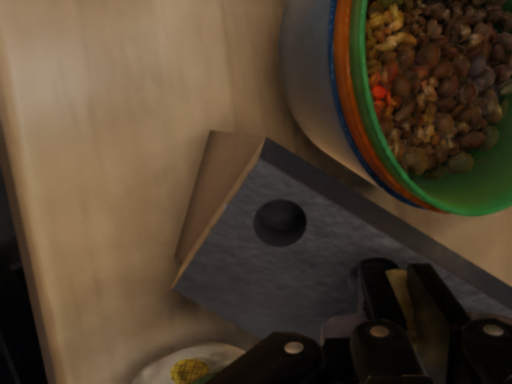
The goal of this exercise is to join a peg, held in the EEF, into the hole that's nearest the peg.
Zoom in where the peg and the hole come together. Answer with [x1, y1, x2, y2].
[330, 210, 480, 360]
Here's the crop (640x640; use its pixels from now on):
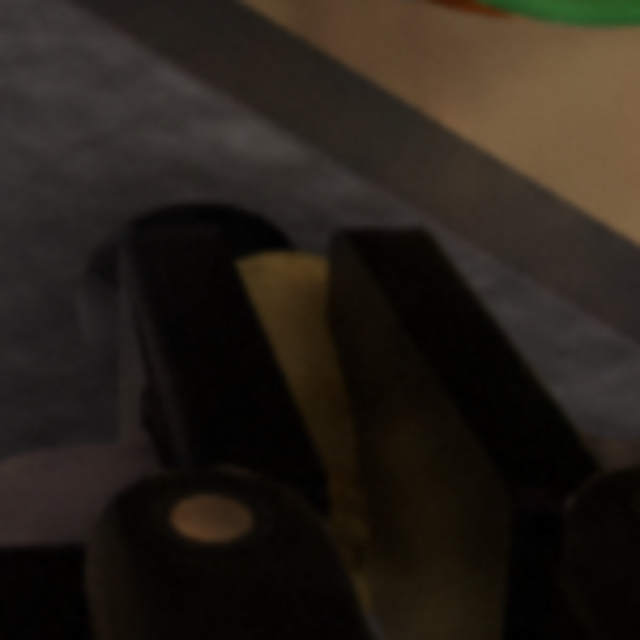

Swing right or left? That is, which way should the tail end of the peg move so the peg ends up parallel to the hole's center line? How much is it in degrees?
1° right

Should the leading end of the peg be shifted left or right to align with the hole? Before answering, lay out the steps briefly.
Leading end at [270, 310], hole at [191, 298]
Gap along the axis ≈ 2.5 mm
Pushed straight in, it lands at [267, 290]
Its miss has a component of 76.6 px right
Scale that way ≈ 13.98 px/mm
Offset = 76.6 / 13.98 = 5.5 mm
So: Left

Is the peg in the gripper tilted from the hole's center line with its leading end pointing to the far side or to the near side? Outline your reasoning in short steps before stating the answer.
Leading end at [270, 310]
10 mm back along its center line: [280, 414]
If it were straight, that would be at [280, 397]
The difference has a component of 17.9 px to the far side
At about 11.76 px/mm, that's 17.9 / 11.76 = 1.5 mm
Its tail end leans asin(1.5 / 10) = 9° that way, so its leading end points to the near side
So: Near side

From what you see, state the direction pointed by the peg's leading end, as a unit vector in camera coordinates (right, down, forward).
[0.13, -0.58, 0.80]

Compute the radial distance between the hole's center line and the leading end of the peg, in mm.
5.5
